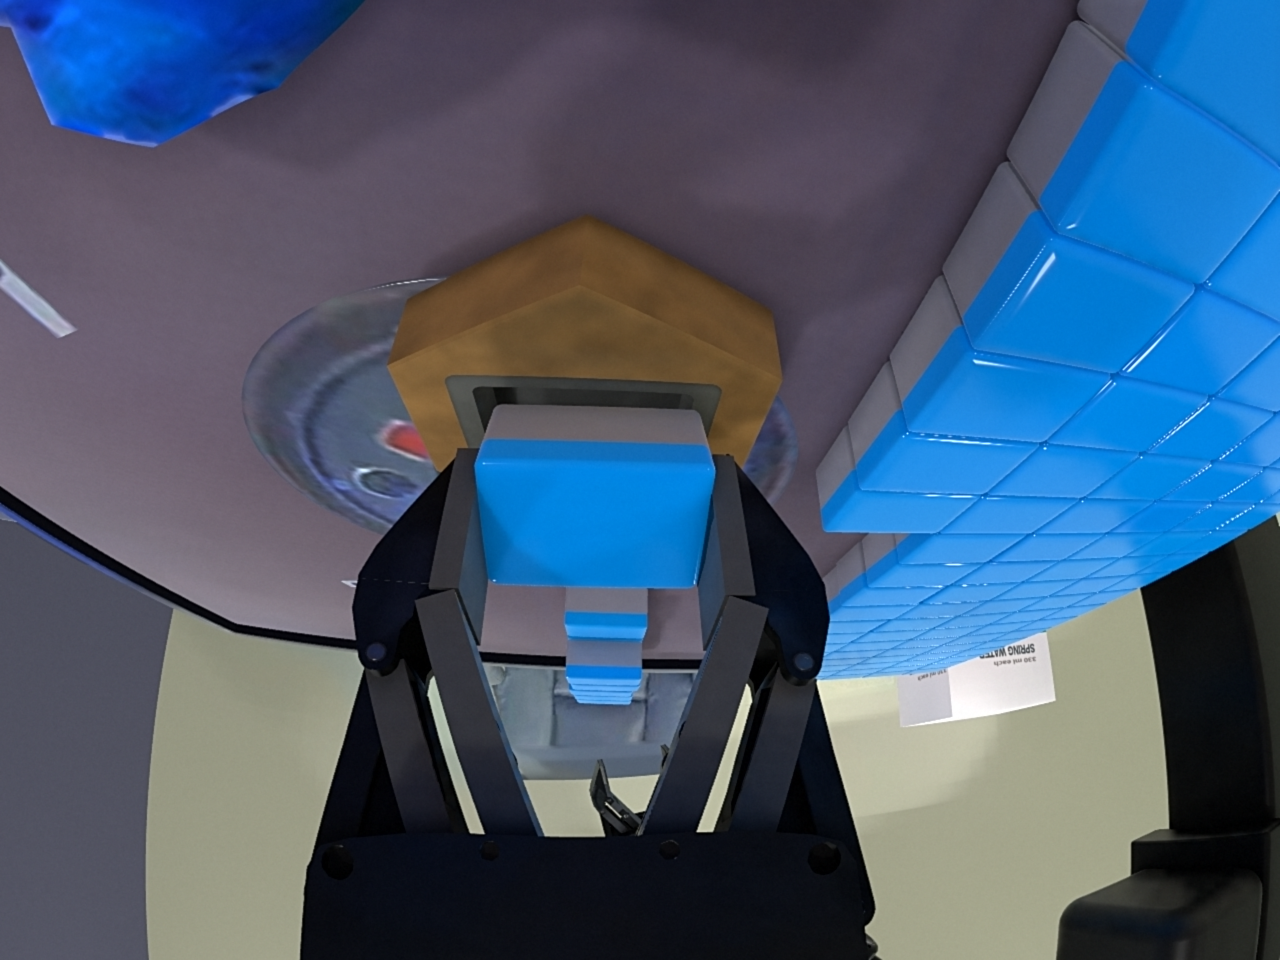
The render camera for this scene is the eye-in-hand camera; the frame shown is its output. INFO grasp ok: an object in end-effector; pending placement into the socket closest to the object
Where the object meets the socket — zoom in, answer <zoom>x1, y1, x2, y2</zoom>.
<zoom>380, 250, 890, 760</zoom>
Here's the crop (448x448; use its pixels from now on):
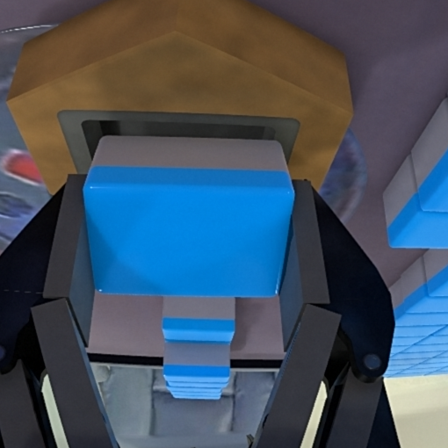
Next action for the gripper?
Swing the object's back end 30° to the far side, pivoting on its leading end. Shift the object 4 mm left and 2 mm to the far side. Then slide it straight in.
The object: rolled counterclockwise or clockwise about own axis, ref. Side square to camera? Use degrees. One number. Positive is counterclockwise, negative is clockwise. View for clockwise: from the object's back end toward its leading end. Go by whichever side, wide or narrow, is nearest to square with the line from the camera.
0
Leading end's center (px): [189, 190]
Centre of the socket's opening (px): [178, 160]
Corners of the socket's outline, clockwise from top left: [79, 119], [277, 126], [259, 193], [100, 187]
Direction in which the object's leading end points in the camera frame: [-0.05, -0.56, 0.83]
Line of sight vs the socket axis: 59°
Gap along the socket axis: 12 mm
